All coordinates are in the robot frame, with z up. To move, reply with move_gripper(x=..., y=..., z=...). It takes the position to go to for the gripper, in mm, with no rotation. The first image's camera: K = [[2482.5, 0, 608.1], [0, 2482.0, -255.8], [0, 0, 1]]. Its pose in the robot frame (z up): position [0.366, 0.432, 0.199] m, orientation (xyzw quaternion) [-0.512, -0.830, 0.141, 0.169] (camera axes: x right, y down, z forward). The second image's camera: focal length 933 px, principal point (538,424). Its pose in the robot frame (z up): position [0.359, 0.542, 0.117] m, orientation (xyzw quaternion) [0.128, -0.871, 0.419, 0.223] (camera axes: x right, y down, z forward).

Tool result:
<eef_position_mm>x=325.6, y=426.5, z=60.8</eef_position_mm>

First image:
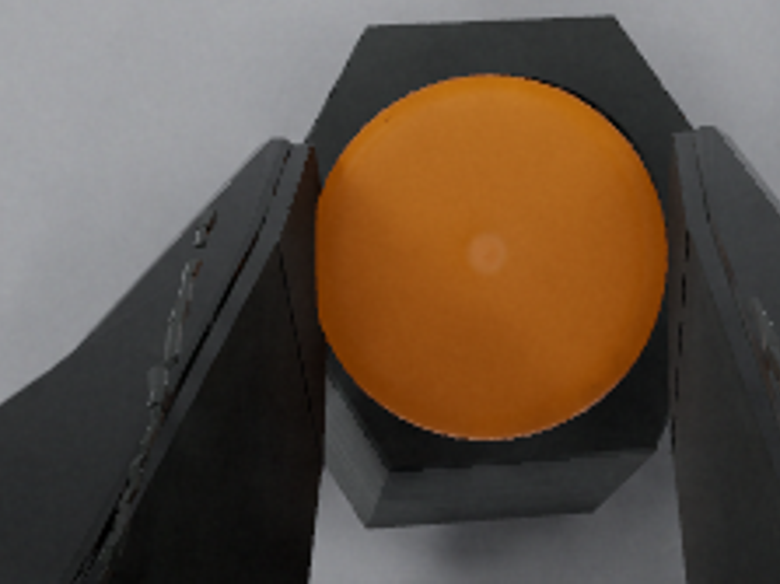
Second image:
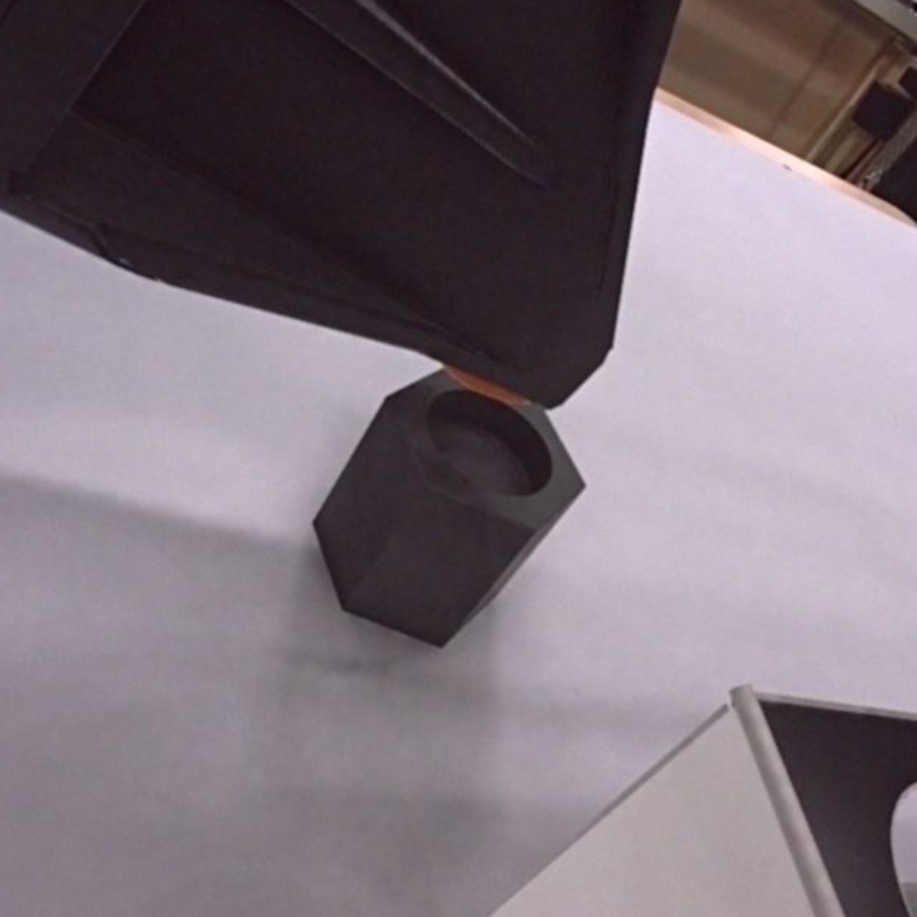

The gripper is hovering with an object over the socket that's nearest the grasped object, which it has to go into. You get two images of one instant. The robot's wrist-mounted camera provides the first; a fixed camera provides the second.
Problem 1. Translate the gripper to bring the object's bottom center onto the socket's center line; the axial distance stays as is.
move_gripper(x=320.0, y=426.2, z=60.8)
